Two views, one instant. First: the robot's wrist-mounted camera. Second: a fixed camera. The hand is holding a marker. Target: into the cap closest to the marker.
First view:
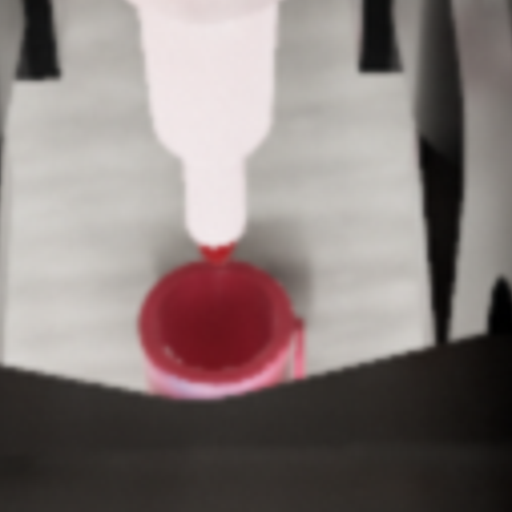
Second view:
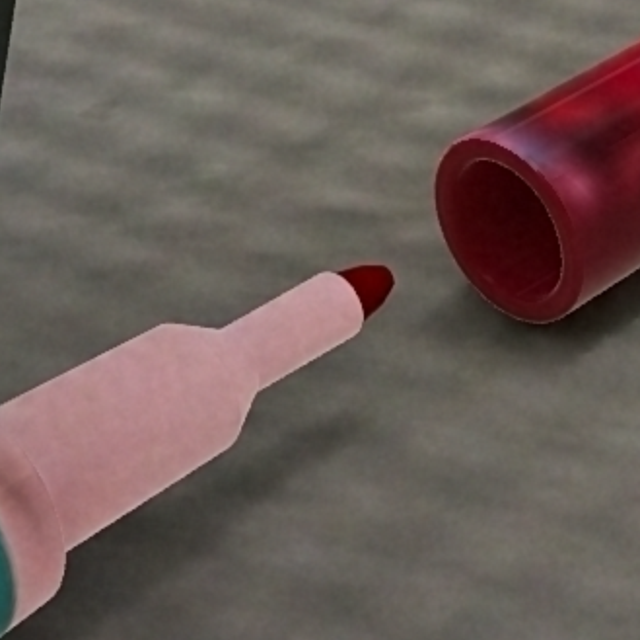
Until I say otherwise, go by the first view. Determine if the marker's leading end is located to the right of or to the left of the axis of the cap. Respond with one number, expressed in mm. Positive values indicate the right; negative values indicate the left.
+0.4
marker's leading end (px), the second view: [385, 276]
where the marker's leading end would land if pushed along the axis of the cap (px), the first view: [221, 332]
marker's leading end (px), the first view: [217, 256]
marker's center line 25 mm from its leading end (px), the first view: [210, 66]
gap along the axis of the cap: 11.7 mm
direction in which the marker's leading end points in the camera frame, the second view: [0.67, -0.39, 0.63]
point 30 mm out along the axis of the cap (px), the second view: [209, 406]
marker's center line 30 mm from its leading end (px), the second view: [73, 455]
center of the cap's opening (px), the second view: [503, 232]
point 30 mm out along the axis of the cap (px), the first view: [204, 108]

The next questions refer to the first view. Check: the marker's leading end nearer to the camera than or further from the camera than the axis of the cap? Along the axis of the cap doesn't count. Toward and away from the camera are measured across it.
nearer

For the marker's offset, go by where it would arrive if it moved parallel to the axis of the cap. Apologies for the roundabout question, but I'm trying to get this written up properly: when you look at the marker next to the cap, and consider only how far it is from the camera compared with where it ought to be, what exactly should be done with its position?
Move it farther from the camera
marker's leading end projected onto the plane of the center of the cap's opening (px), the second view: [496, 211]
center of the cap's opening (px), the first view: [216, 318]

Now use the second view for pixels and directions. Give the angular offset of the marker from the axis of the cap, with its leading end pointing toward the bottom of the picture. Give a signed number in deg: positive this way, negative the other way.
+0.5

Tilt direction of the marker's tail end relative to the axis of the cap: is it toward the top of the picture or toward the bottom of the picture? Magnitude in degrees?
up, 0.5°

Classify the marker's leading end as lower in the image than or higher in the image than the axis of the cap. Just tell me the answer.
higher

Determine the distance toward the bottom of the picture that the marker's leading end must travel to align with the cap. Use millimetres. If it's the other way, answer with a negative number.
+1.6
